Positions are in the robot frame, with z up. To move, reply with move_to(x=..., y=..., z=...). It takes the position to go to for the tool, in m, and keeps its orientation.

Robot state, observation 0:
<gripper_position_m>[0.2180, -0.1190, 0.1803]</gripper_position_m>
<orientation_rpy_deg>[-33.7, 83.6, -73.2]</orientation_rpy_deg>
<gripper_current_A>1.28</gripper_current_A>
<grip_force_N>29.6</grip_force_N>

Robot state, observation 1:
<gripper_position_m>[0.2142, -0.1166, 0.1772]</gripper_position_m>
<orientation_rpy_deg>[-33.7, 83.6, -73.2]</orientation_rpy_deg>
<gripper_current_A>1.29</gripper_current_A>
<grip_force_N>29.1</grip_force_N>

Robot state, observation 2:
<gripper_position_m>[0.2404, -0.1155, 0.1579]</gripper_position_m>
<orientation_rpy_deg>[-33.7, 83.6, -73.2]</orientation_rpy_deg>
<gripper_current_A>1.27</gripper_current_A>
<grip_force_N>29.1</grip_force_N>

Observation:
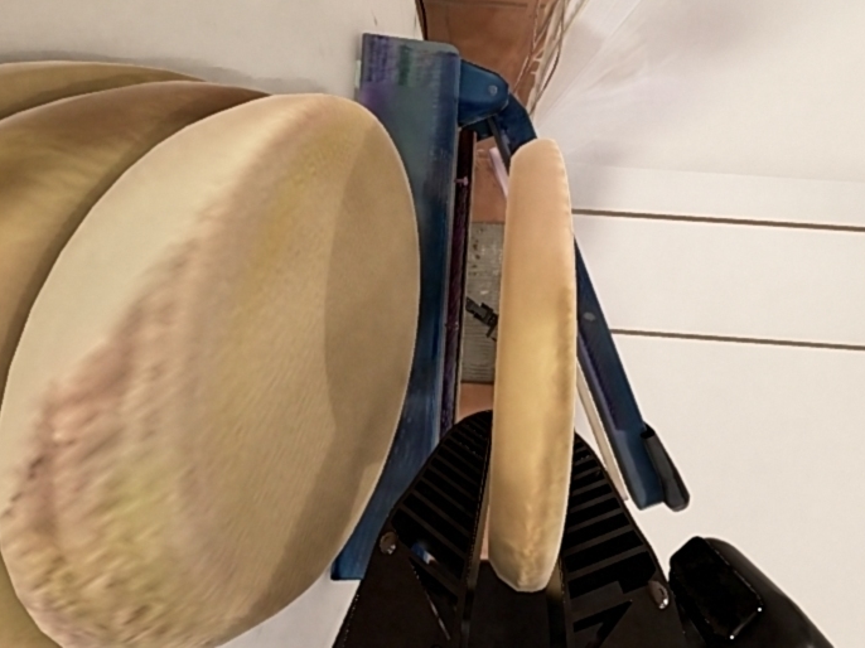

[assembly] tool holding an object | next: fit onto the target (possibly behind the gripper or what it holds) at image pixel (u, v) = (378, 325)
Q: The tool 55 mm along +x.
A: move_to(x=0.2954, y=-0.1155, z=0.1579)
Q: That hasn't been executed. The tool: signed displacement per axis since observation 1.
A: [0.0262, 0.0011, -0.0193]
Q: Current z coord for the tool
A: 0.1579 m
